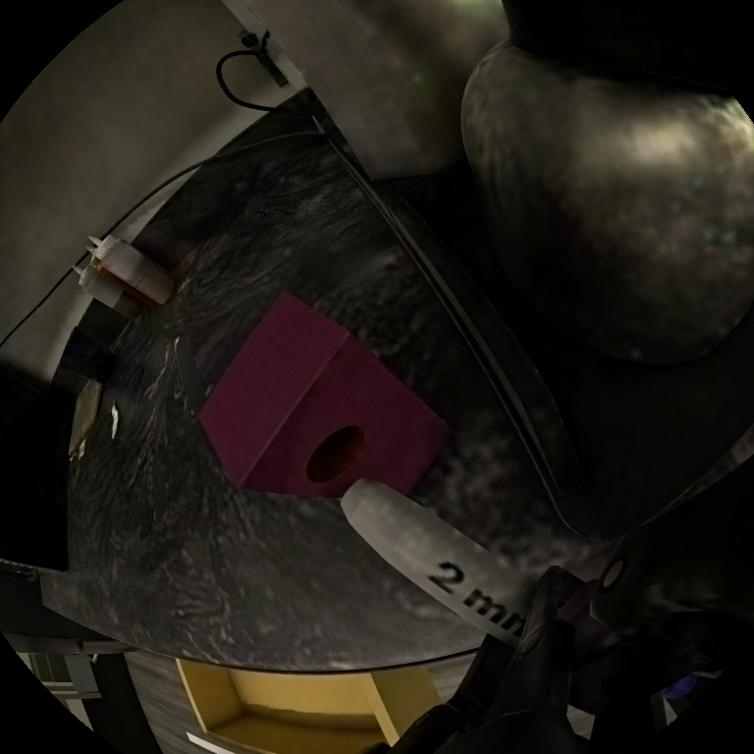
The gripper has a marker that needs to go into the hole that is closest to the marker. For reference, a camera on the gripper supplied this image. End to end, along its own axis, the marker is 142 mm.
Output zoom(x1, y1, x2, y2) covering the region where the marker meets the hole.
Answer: zoom(230, 390, 510, 670)
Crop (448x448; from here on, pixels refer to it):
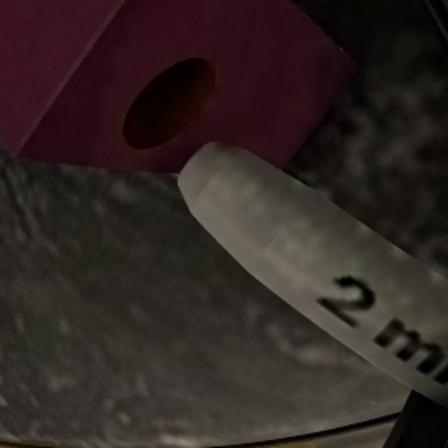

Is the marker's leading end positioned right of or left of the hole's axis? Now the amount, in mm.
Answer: 4.3 mm left

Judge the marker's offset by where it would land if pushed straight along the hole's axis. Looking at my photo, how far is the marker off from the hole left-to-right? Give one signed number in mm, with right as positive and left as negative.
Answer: -4.3 mm

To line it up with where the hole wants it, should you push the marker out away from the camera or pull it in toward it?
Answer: Pull in

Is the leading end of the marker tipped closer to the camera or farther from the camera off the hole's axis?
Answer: Closer

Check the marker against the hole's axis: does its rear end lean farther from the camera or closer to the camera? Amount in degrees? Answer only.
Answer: 7° farther
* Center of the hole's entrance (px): [171, 105]
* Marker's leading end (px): [195, 162]
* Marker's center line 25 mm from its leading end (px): [303, 245]
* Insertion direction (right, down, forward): [-0.67, -0.48, 0.56]
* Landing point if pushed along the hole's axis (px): [165, 132]
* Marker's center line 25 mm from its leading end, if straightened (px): [292, 256]
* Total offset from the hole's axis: 7.4 mm
